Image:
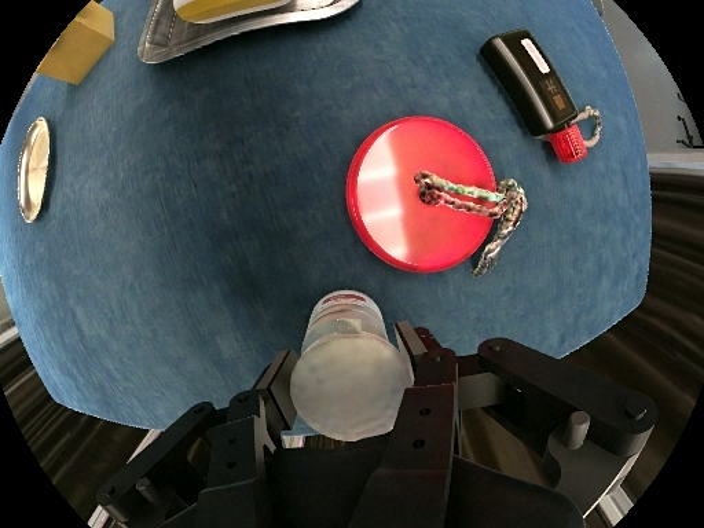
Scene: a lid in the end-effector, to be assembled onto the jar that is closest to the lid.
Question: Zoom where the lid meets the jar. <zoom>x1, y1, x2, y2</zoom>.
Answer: <zoom>250, 270, 450, 470</zoom>
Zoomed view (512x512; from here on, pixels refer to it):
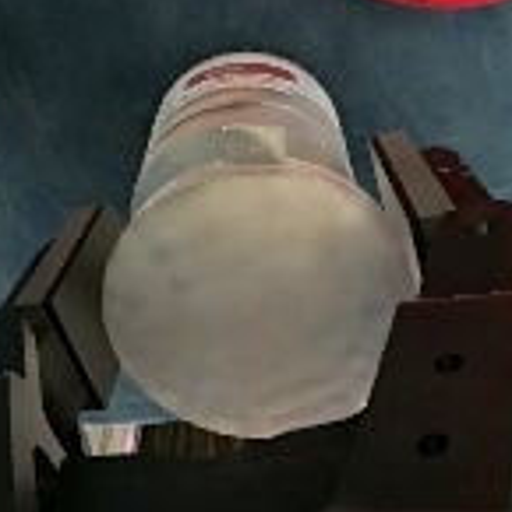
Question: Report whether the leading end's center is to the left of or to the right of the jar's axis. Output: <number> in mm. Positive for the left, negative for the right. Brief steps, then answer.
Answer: Leading end at (261, 293), jar at (246, 226)
Gap along the axis ≈ 23.9 mm
Pushed straight on, it lands at (259, 219)
Its miss has a component of 13.7 px to the right
Scale that way ≈ 4.86 px/mm
Offset = 13.7 / 4.86 = 2.8 mm
Answer: -2.8
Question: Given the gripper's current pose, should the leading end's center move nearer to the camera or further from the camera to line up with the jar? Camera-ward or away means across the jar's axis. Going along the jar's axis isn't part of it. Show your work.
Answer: Leading end at (261, 293), jar at (246, 226)
Gap along the axis ≈ 23.9 mm
Pushed straight on, it lands at (259, 219)
Its miss has a component of 6.7 px nearer to the camera
Scale that way ≈ 3.9 px/mm
Offset = 6.7 / 3.9 = 1.7 mm
Answer: Further
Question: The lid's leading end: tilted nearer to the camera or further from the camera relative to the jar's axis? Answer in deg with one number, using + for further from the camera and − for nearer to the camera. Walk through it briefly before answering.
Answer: If it were straight, the lid would be seen about 41° from end-on
It's seen about 27° from end-on
Its rear end leans 41 - 27 = 14° nearer to the camera, so its leading end points further from the camera
Answer: +14
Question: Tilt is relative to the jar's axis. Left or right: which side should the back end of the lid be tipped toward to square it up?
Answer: Right
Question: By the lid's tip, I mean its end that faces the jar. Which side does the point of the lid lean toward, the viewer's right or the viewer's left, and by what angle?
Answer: The viewer's right, 3°
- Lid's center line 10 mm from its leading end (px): (259, 320)
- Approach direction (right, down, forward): [-0.01, -0.24, 0.97]
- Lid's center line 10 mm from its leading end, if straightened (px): (262, 331)
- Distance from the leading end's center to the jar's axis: 3.3 mm
